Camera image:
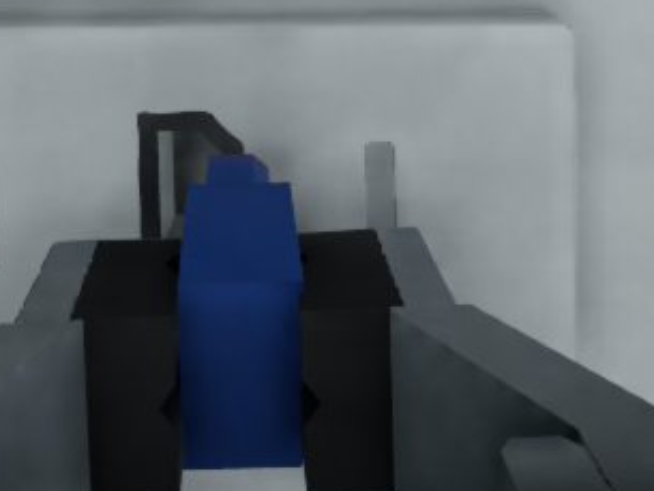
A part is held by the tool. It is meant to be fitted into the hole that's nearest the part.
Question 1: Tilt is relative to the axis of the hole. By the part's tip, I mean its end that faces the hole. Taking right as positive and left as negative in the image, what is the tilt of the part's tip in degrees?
-9°

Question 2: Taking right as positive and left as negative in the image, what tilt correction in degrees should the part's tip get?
9°

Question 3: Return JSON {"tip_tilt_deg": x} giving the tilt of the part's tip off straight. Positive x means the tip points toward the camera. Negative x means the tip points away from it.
{"tip_tilt_deg": 6}

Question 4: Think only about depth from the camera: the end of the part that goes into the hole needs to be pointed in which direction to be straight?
Away from the camera

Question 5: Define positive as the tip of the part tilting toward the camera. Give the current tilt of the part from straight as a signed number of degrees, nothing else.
6

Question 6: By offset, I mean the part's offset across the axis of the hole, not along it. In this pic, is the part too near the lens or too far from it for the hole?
Too near

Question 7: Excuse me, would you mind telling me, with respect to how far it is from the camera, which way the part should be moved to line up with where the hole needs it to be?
Farther from the camera

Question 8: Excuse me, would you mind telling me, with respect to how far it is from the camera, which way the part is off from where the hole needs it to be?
Too near the camera

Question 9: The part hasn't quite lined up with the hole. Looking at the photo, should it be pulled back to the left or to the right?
It should be pulled back to the left.

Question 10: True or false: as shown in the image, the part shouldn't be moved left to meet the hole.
False
